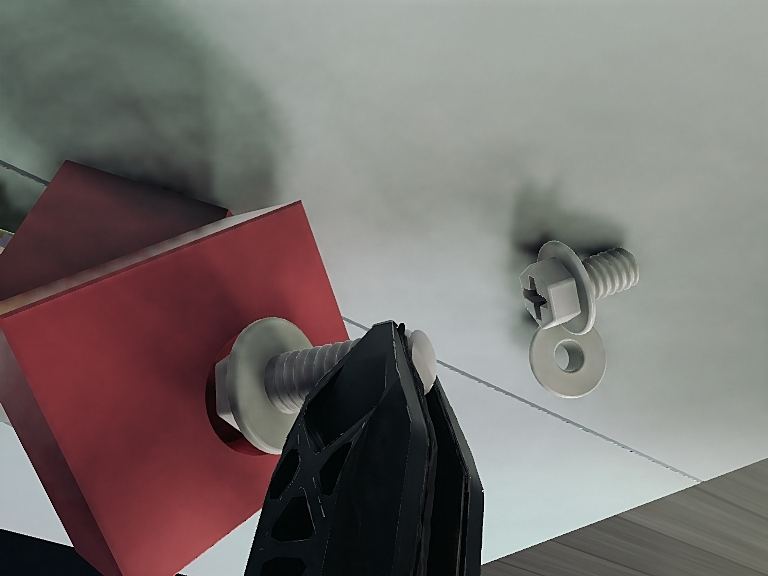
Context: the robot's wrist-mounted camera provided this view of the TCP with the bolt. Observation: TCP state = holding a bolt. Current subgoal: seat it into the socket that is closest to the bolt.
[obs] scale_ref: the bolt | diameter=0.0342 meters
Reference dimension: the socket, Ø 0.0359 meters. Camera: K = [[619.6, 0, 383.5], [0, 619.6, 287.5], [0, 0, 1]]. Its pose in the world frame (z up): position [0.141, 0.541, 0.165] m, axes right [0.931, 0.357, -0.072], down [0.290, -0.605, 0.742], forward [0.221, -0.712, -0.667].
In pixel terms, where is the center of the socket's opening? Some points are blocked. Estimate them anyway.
(264, 390)
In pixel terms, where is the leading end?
(243, 390)
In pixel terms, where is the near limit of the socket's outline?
(206, 380)
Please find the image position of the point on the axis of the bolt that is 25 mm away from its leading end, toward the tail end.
(319, 377)
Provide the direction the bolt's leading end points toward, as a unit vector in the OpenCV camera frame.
[-0.85, 0.20, 0.49]
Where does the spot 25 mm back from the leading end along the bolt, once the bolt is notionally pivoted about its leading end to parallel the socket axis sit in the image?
(299, 399)
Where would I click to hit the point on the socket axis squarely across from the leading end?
(276, 391)
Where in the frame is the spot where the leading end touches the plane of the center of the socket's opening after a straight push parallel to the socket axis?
(232, 388)
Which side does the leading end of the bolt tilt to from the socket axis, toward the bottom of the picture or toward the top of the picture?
down
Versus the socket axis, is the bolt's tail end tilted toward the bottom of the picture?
no
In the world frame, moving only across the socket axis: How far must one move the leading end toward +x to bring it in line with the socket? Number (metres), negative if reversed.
0.0087
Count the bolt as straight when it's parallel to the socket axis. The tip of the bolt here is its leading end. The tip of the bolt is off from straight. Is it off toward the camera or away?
toward
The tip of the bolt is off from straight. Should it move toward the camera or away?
away
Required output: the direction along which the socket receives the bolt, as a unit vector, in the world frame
[-0.46, -0.79, -0.41]
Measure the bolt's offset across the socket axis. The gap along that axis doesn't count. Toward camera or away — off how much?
10.0 mm toward the camera.
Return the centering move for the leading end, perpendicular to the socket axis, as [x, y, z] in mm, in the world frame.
[8.7, -3.1, -3.8]
